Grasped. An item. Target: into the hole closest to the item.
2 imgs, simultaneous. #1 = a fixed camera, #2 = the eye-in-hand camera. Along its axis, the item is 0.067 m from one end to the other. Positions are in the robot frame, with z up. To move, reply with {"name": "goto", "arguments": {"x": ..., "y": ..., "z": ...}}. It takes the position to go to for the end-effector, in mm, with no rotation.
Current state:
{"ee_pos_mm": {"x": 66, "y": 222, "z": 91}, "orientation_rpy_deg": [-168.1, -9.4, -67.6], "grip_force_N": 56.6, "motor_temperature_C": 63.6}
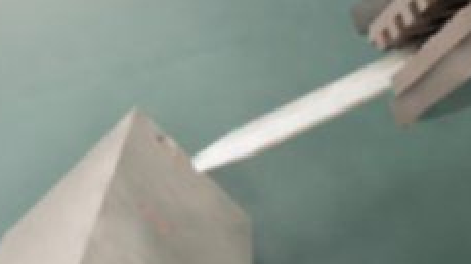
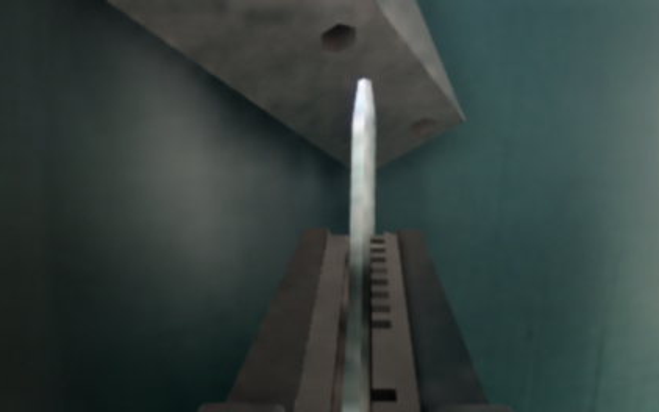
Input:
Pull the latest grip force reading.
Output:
56.6 N
